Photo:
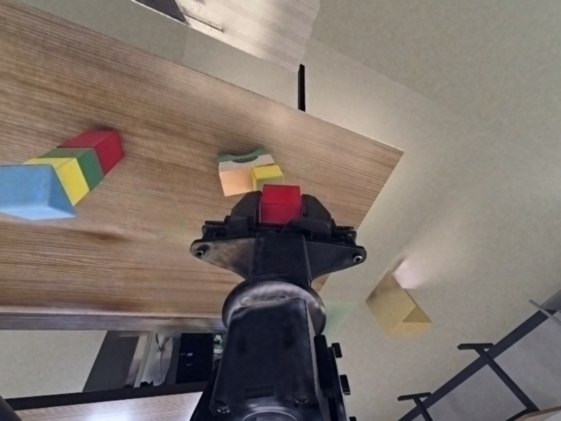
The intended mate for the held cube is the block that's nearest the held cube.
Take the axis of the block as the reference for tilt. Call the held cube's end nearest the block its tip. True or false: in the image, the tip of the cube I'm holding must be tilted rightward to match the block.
False
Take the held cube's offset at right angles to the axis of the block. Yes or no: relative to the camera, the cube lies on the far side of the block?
No
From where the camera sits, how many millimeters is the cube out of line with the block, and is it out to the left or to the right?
5.7 mm, to the right
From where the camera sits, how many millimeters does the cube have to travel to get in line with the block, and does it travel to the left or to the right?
5.7 mm, to the left
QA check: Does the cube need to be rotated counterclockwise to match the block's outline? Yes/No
Yes
